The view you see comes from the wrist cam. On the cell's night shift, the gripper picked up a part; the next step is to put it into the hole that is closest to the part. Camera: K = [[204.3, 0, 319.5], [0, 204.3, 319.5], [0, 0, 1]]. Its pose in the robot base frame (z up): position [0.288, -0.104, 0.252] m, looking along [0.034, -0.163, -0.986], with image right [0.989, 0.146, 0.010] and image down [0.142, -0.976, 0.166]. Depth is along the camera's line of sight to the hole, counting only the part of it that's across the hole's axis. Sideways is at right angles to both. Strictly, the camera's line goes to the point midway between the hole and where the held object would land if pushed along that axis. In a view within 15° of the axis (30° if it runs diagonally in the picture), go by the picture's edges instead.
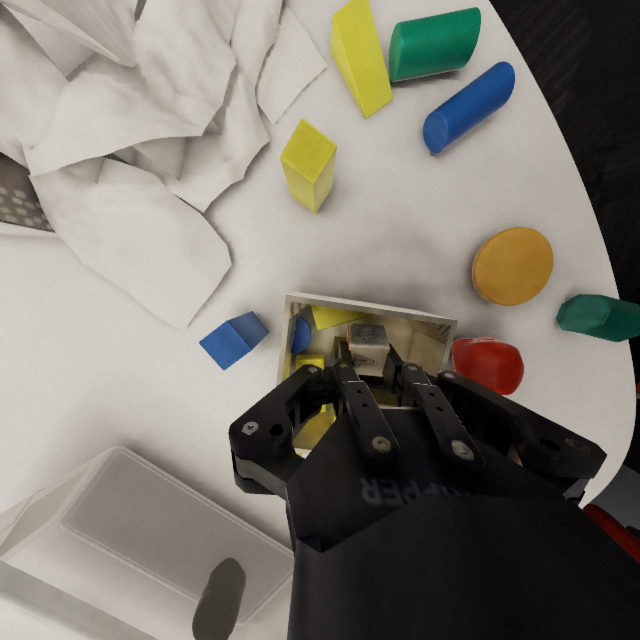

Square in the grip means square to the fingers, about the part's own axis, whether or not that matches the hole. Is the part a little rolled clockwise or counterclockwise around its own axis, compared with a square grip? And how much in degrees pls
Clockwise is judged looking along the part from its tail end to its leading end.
3° clockwise
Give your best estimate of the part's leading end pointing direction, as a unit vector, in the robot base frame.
[0.12, -0.91, -0.39]
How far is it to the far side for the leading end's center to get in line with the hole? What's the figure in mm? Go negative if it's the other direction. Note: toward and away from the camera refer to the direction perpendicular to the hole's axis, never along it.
0
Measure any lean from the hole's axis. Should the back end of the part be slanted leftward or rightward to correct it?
It should be slanted rightward.
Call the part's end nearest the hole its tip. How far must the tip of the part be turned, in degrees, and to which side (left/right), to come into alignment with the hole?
9 degrees, left
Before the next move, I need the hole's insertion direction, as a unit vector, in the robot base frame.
[0.03, -0.84, -0.55]
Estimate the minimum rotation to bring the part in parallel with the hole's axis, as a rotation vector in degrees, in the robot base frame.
[10, 3, -4]
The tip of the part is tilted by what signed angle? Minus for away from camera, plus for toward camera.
+7°
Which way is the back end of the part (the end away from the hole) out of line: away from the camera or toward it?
Away from the camera
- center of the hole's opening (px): (361,366)
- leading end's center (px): (362,362)
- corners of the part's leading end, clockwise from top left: (345,349), (377,352), (382,377), (345,374)
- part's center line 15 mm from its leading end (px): (364,348)
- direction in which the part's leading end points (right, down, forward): [-0.02, 0.84, 0.54]
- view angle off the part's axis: 47°
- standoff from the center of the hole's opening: 5 mm
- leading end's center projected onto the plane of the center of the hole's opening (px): (361,365)
